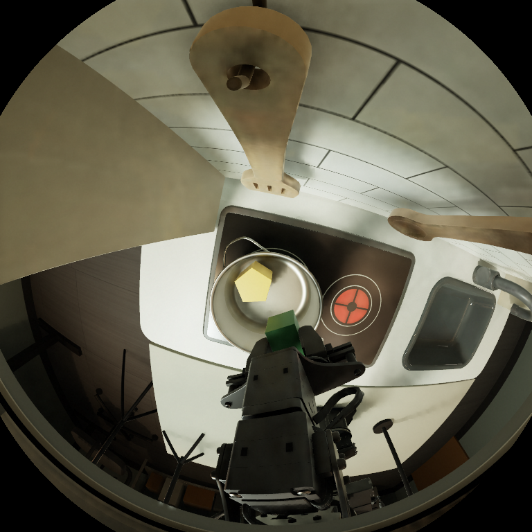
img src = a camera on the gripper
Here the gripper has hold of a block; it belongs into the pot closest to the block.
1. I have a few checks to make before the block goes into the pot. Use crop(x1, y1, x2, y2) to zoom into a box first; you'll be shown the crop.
crop(190, 190, 410, 410)
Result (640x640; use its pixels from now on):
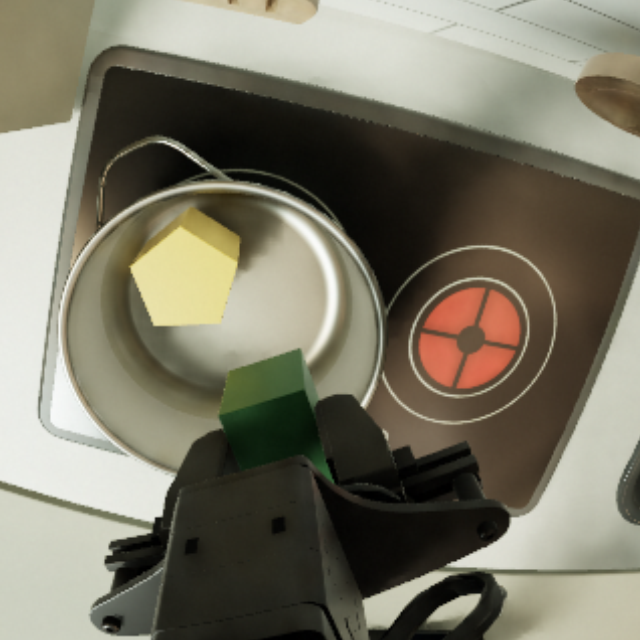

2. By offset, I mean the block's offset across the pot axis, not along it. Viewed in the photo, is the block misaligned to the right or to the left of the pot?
Right

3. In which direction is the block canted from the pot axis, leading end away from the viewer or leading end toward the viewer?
away

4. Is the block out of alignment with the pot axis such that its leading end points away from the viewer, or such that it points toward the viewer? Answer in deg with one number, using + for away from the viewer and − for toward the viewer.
5

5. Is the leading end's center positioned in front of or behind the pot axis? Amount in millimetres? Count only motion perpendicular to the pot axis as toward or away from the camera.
behind, 16.8 mm

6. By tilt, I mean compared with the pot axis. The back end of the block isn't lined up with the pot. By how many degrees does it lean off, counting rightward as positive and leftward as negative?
-2°

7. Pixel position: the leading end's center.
[282, 408]

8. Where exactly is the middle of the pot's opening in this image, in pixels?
[220, 348]

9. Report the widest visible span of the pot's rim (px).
314 px

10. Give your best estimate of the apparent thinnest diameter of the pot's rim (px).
287 px

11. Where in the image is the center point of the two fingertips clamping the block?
[283, 439]

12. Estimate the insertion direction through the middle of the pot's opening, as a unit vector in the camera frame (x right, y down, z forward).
[0.05, -0.21, 0.98]

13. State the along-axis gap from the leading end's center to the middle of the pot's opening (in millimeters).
13.3 mm

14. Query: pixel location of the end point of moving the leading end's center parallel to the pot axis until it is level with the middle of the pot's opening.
[281, 390]
